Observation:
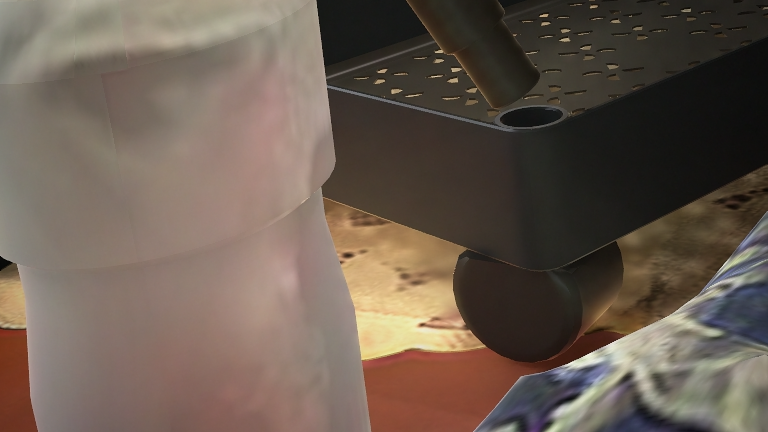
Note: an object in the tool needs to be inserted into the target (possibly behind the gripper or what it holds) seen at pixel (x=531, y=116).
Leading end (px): (517, 92)
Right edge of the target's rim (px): (561, 113)
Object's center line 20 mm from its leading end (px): (468, 22)
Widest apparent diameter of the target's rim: 60 px
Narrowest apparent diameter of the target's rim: 19 px
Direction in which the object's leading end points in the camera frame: [0.59, 0.76, 0.27]
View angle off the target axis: 72 degrees
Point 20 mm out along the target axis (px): (523, 33)
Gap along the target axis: 6.3 mm
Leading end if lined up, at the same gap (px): (528, 91)
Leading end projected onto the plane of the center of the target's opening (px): (519, 117)
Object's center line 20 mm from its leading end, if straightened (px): (509, 7)

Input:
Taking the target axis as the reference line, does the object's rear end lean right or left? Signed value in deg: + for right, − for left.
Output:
-29

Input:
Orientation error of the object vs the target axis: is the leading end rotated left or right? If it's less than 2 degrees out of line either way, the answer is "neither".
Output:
Right

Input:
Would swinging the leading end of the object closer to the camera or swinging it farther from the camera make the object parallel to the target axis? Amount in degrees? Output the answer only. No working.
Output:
0 degrees
